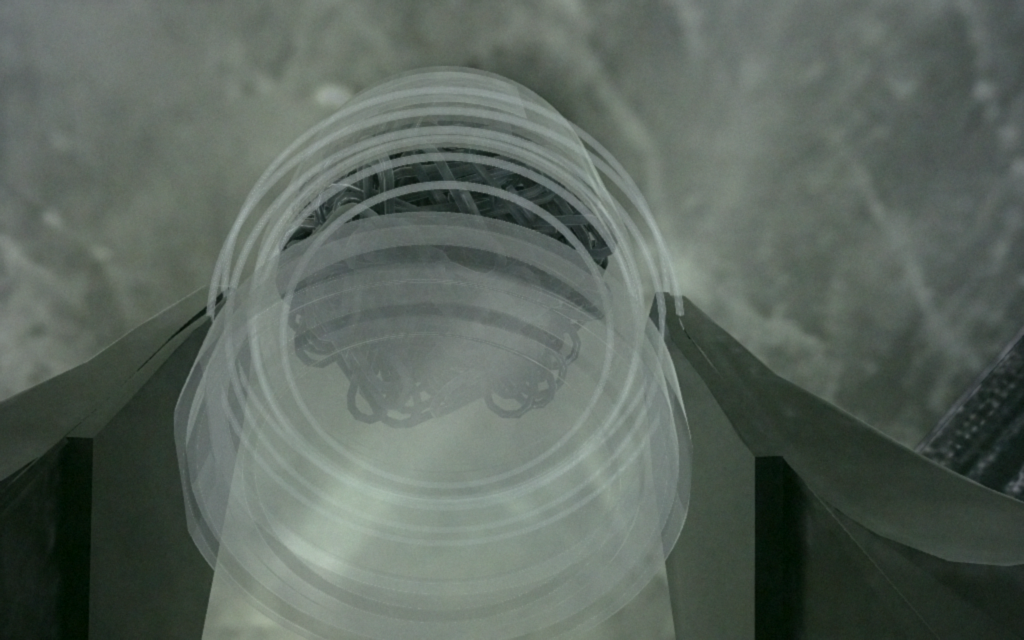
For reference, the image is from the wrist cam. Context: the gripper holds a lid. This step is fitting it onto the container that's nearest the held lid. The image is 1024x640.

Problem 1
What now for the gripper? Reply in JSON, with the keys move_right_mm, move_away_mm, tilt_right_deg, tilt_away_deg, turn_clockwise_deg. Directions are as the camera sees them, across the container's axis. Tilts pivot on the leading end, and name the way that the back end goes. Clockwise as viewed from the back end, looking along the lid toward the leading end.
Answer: {"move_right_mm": 1.2, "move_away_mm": -8.0, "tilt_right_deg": 3, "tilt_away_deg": -10, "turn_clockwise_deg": 0}

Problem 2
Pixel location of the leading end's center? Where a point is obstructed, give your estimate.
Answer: (438, 427)

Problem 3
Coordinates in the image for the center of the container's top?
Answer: (448, 346)

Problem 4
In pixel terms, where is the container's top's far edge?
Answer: (447, 515)

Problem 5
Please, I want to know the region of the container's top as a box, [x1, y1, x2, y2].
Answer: [251, 153, 642, 513]

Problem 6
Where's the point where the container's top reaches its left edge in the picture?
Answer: (248, 346)

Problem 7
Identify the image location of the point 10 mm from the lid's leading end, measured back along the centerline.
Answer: (433, 480)

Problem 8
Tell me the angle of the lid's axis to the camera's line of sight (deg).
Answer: 37.7 degrees

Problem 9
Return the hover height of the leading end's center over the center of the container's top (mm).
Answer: 6.1 mm

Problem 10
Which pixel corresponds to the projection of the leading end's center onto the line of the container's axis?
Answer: (448, 367)

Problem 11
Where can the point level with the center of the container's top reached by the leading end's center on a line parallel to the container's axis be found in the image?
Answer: (438, 404)
